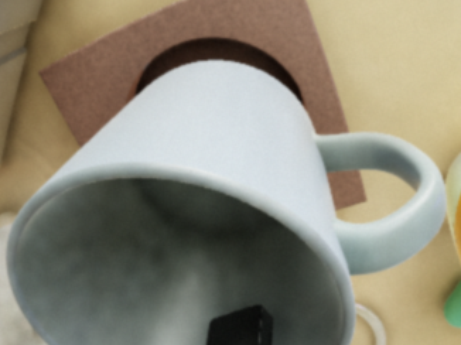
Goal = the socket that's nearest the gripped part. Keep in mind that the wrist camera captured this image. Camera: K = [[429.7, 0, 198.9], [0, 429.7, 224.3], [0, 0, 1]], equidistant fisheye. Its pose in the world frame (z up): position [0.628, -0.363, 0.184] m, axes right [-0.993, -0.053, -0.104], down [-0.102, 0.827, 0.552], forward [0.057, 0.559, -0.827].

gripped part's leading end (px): (220, 153)
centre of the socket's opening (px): (214, 130)
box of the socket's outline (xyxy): [123, 37, 308, 210]
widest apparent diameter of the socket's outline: 186 px
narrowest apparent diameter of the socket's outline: 171 px
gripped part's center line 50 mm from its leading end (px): (197, 229)
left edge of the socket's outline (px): (123, 115)
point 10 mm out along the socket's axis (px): (213, 138)
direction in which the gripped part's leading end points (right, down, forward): [0.18, -0.61, 0.77]
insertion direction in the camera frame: [0.10, -0.55, 0.83]
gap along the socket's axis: 24.7 mm
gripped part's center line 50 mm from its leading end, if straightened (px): (209, 220)
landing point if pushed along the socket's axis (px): (223, 131)
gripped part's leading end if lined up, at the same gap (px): (210, 152)

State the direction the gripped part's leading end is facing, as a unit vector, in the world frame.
[-0.07, -0.08, -0.99]

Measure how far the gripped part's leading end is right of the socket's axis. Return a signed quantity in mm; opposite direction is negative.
3.9

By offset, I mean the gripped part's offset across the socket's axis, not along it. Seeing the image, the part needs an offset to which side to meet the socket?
The left

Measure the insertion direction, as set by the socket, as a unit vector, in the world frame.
[0.00, 0.00, -1.00]

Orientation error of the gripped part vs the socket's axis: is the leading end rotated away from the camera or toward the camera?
toward

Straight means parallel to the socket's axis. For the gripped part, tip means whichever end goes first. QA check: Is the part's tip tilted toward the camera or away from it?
The tip is tilted 5° toward the camera.

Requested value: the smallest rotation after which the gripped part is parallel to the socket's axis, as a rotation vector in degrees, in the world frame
[4, -4, 0]

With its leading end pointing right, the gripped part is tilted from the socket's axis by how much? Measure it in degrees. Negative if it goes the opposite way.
4

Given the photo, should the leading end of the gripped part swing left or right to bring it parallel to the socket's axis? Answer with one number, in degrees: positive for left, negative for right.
4

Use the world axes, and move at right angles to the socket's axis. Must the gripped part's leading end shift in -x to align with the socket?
no
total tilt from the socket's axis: 6 degrees
